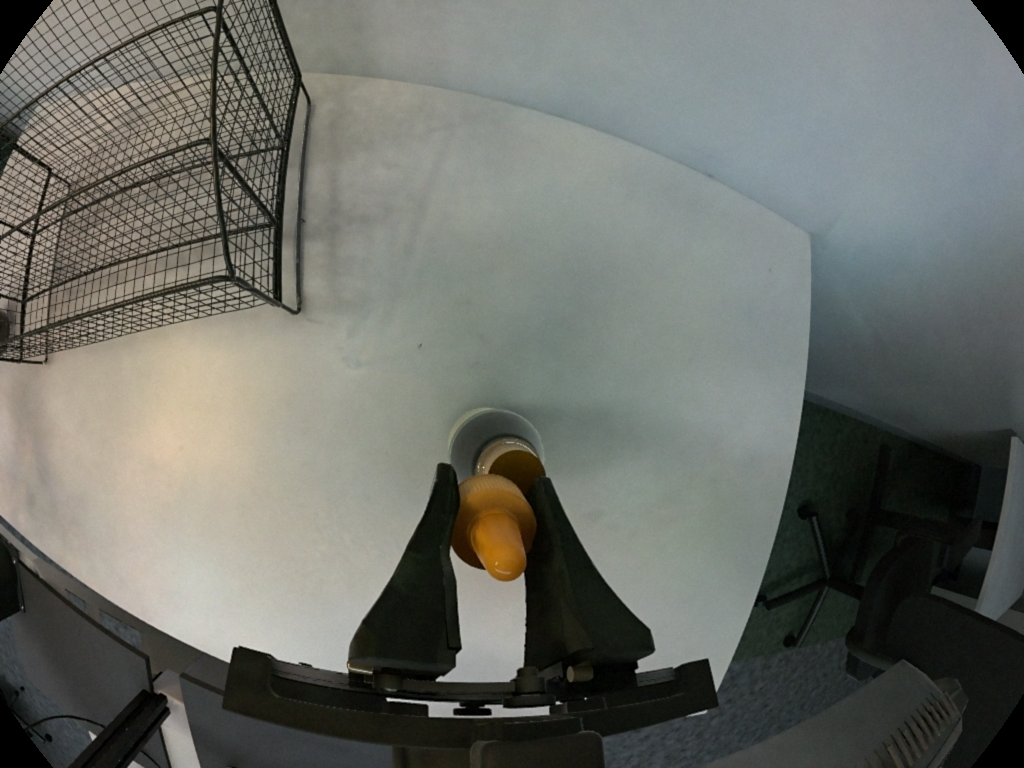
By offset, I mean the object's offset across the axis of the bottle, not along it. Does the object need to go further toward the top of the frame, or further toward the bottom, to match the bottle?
Further toward the top

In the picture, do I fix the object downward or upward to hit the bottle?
Fix it upward in the picture.

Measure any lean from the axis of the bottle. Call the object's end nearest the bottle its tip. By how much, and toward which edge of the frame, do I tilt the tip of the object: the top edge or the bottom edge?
5° toward the bottom edge

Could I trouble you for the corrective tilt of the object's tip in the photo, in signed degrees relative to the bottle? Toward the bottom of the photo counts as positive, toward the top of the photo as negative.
+5°

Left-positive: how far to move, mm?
-15 mm

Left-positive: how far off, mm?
15 mm

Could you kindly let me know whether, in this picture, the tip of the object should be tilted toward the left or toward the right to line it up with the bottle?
The tip should be tilted toward the right.

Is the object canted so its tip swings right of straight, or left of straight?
Left
